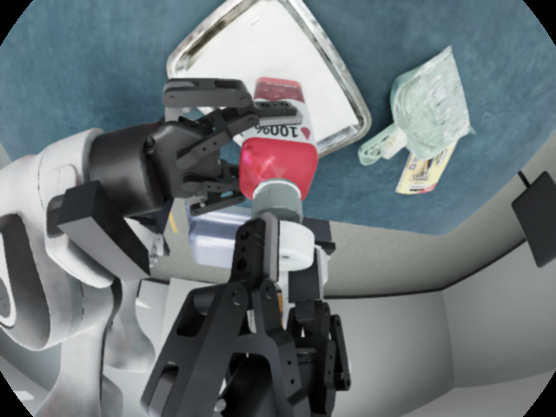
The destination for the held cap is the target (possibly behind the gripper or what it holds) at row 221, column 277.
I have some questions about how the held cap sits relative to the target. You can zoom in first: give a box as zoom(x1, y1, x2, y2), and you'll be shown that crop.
zoom(220, 180, 330, 290)
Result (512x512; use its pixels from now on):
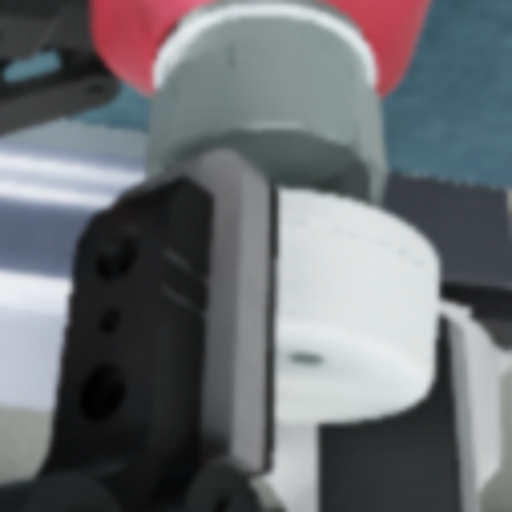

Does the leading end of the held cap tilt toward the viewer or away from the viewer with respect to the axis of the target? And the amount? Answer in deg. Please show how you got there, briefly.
If it were straight, the held cap would be seen about 61° from end-on
It's seen about 66° from end-on
Its back end leans 66 - 61 = 5° away from the viewer, so its leading end points toward the viewer
So: 5 degrees toward

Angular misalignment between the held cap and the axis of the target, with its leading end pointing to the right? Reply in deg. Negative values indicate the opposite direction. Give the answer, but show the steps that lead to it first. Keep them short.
Leading end at (289, 258)
10 mm back along its center line: (281, 326)
If it were straight, that would be at (289, 325)
The difference has a component of 8.3 px to the left
At about 7.59 px/mm, that's 8.3 / 7.59 = 1.1 mm
Its back end leans asin(1.1 / 10) = 6° that way, so its leading end points to the right
So: +6

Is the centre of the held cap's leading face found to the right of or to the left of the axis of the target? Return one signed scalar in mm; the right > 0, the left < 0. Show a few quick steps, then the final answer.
Leading end at (289, 258), target at (265, 193)
Gap along the axis ≈ 12.1 mm
Pushed straight on, it lands at (288, 184)
Its miss has a component of 23.0 px to the right
Scale that way ≈ 6.96 px/mm
Offset = 23.0 / 6.96 = 3.3 mm
So: +3.3

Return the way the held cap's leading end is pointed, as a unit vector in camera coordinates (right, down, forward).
[0.11, -0.85, 0.52]
